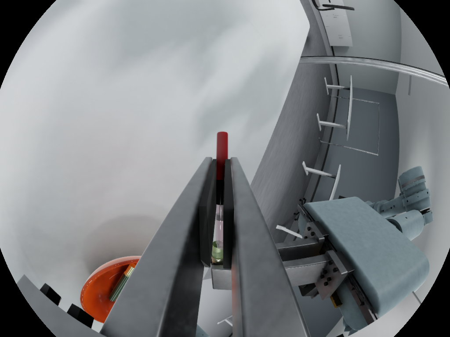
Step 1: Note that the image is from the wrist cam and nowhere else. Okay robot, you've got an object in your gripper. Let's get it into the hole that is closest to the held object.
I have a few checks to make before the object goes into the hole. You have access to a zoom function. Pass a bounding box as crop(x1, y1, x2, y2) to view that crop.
crop(150, 190, 250, 290)
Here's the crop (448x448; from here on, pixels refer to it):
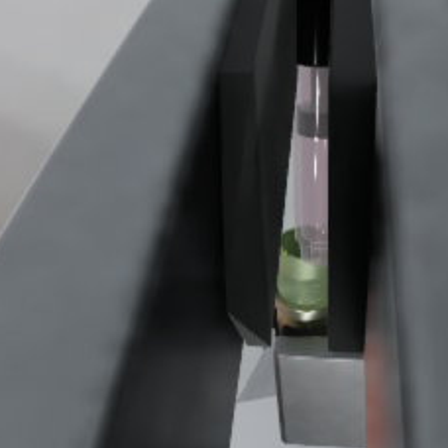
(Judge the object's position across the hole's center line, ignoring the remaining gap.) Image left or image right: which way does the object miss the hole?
Image right
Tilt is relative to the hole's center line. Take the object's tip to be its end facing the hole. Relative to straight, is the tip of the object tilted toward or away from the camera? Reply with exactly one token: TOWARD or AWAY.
TOWARD
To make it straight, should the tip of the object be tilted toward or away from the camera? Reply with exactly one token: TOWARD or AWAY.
AWAY
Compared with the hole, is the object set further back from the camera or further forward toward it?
Further forward
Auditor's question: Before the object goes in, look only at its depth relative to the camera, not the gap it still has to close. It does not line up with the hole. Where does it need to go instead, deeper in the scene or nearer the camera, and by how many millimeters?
Deeper in the scene, 6.8 mm
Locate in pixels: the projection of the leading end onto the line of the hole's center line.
(305, 225)
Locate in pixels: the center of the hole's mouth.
(305, 241)
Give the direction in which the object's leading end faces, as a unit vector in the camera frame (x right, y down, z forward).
[-0.01, 1.00, 0.03]
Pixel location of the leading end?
(320, 257)
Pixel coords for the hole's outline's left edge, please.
(281, 241)
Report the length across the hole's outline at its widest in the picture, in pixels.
47
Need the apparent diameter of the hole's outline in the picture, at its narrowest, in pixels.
32
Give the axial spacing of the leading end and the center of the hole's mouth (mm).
3.5
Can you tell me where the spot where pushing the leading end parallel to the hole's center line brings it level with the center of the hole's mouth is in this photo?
(320, 273)
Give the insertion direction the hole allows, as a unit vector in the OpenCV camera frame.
[-0.02, 0.95, 0.31]
